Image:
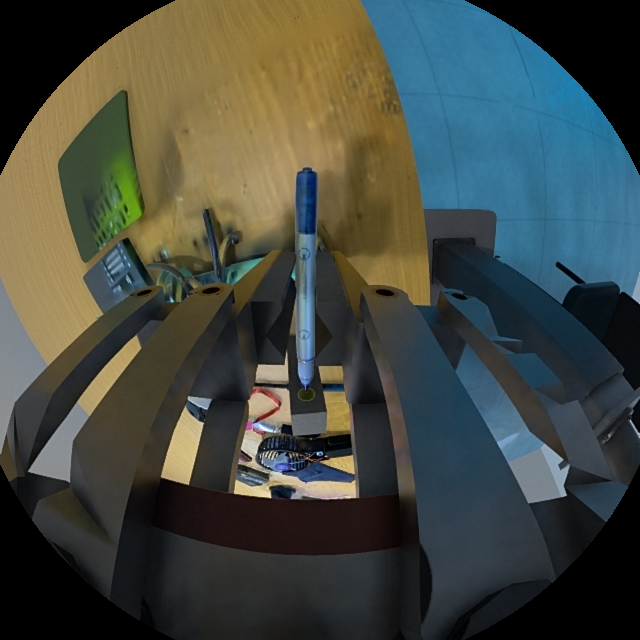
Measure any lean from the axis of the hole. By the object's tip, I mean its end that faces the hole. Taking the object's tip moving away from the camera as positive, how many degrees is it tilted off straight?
-6°

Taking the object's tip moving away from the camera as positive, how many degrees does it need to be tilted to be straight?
6°

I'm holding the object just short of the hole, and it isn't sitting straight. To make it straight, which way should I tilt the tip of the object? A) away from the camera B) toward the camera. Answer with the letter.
A
